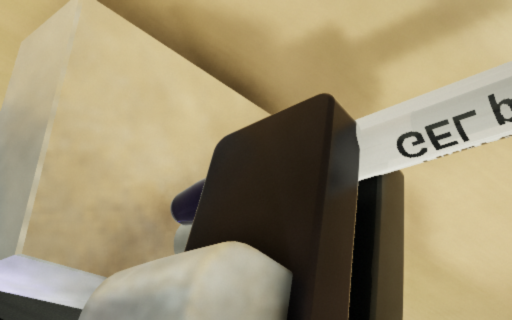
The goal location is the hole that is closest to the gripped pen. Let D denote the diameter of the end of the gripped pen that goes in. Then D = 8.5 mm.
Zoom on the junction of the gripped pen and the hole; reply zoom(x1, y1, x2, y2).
zoom(70, 110, 280, 320)
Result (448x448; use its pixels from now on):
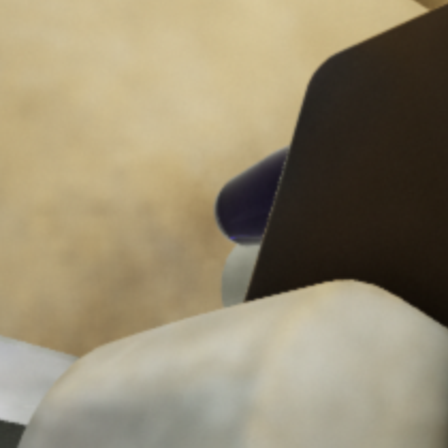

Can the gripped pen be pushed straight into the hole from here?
Not yet. Shift the gripped pen 7.3 mm down in the image and 3.6 mm away from the camera. Then guide it straight in.
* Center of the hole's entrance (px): (268, 296)
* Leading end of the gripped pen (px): (231, 216)
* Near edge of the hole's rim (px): (224, 311)
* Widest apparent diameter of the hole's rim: 125 px
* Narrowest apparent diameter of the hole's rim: 89 px
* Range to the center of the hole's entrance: 10.3 cm
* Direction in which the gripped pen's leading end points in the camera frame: [-0.76, 0.28, 0.59]
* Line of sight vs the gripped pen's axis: 45°
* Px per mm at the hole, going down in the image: 11.7
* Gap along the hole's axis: 2.2 mm
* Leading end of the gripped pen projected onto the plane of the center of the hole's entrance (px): (214, 222)
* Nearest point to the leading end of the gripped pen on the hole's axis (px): (286, 291)
